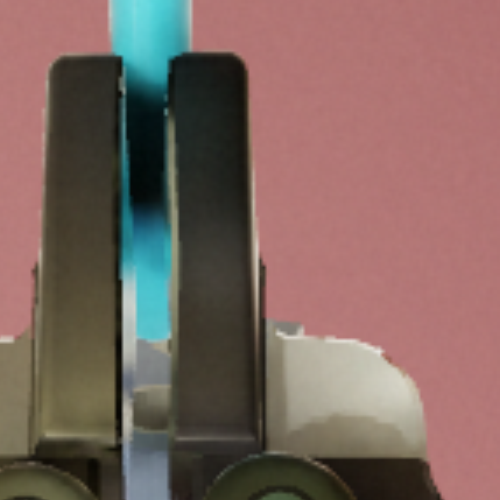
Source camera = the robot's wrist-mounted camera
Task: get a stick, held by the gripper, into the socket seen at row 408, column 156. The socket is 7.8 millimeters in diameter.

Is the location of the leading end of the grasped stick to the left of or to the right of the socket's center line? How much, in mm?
Left, 0.1 mm
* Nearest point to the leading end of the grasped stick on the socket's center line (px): (155, 350)
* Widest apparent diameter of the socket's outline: 72 px
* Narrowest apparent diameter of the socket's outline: 41 px
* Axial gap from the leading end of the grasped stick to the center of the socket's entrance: 7.5 mm
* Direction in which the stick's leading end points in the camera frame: [0.05, 0.67, 0.74]
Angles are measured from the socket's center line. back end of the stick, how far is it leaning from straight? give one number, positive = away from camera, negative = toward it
-22°
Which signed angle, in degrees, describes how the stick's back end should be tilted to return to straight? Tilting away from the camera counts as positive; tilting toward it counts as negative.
+22°
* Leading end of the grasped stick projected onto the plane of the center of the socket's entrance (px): (155, 376)
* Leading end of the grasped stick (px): (154, 319)
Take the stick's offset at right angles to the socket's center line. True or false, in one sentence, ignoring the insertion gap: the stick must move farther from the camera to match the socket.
False, it must not move farther from the camera.
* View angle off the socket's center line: 55 degrees
